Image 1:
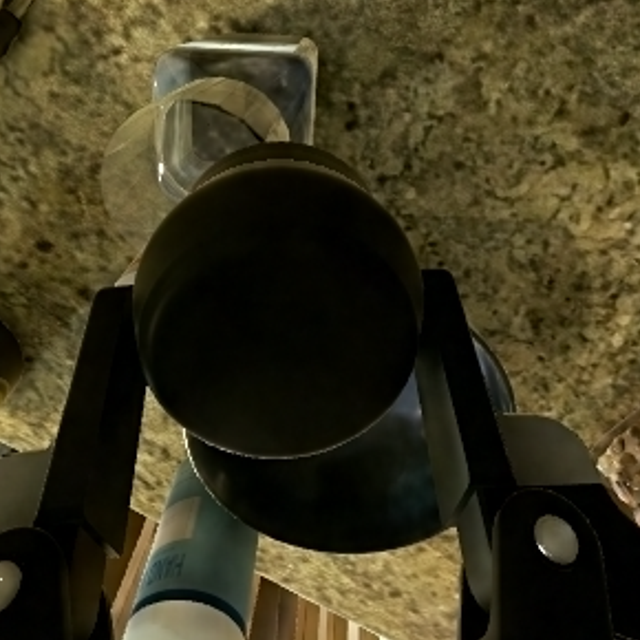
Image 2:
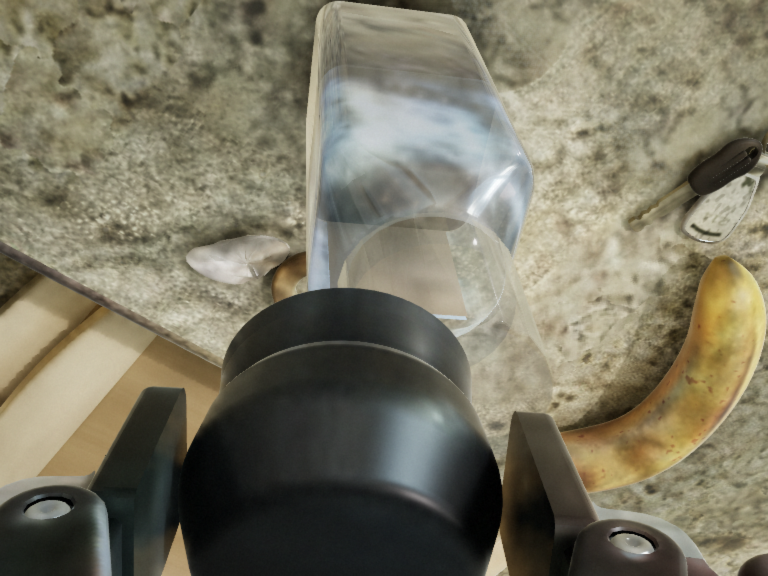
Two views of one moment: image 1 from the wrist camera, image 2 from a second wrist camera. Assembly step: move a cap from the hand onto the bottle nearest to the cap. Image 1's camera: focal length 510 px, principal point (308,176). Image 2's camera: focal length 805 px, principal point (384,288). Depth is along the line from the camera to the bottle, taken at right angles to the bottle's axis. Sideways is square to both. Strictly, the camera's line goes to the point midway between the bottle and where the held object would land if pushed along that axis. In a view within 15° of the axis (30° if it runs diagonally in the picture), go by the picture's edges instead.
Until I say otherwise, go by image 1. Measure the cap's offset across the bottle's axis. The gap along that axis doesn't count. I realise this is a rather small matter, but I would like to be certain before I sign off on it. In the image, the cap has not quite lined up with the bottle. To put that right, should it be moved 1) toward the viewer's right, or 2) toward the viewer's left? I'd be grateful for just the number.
2
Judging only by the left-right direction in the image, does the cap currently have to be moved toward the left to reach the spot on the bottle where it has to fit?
Yes
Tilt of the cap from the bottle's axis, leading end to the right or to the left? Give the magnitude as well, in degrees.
4° left
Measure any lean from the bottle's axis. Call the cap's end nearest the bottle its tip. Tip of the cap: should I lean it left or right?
Right.
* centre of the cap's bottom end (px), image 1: (281,239)
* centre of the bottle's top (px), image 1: (189,190)
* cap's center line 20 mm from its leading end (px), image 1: (280,283)
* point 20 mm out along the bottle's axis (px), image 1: (164,224)
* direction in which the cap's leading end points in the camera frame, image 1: [-0.05, -0.32, 0.95]
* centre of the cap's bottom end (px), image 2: (346,387)
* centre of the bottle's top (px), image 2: (449,403)
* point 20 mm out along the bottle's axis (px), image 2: (465,480)
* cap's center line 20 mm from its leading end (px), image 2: (343,467)
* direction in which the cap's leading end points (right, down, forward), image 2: [0.00, -0.59, 0.81]
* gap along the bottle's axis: 5.7 mm
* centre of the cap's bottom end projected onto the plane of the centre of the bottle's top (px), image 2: (345,366)
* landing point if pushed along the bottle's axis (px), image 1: (282,229)
